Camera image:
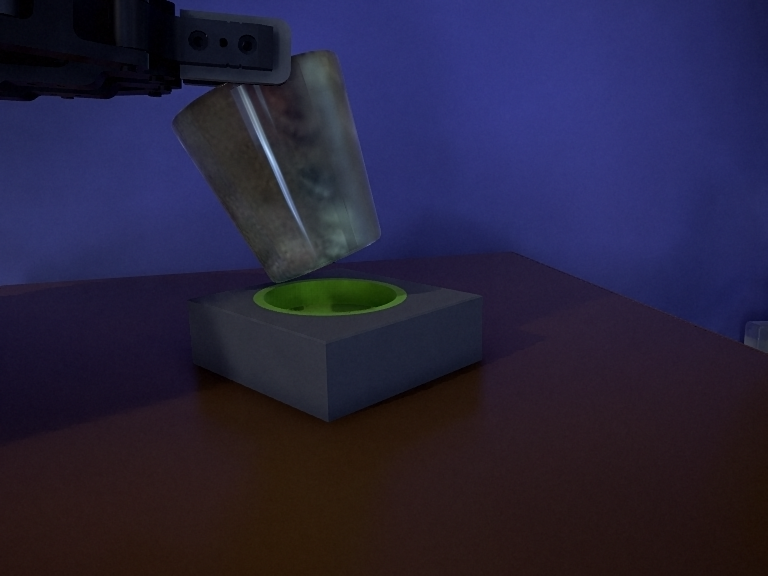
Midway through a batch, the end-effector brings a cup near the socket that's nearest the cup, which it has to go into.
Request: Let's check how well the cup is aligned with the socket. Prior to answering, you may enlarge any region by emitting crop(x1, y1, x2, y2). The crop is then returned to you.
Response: crop(100, 20, 490, 410)
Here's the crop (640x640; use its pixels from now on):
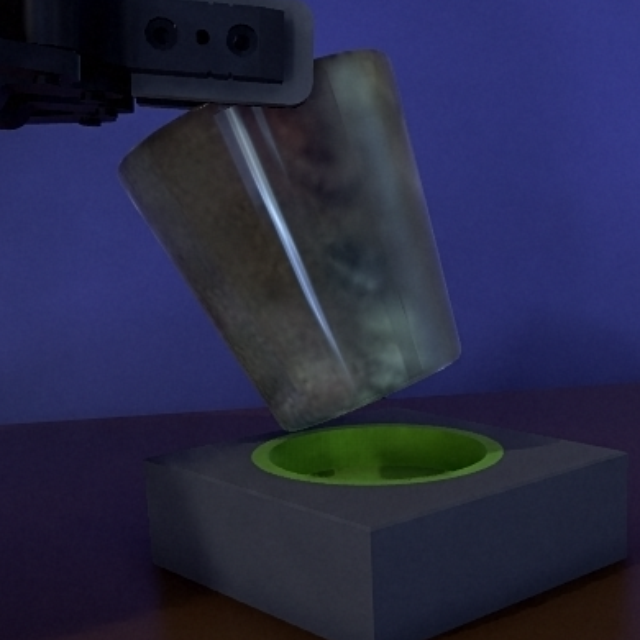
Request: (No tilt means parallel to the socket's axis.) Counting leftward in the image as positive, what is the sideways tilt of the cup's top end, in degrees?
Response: 22°
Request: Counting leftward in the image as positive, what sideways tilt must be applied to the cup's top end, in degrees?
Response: -22°
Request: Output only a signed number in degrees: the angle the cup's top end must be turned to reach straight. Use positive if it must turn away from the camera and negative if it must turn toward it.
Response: -7
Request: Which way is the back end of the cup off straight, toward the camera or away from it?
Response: Away from the camera, by 7°.
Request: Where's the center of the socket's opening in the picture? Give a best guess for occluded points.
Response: (377, 451)
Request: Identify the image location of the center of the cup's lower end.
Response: (374, 394)
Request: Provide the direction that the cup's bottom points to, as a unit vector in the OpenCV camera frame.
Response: [0.40, 0.91, 0.13]
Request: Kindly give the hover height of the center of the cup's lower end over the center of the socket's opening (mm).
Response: 15.4 mm
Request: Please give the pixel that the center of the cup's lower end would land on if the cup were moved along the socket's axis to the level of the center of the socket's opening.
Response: (376, 452)
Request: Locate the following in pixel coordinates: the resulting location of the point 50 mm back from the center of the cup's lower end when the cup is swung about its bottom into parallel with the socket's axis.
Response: (367, 197)
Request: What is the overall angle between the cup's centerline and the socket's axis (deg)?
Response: 23°
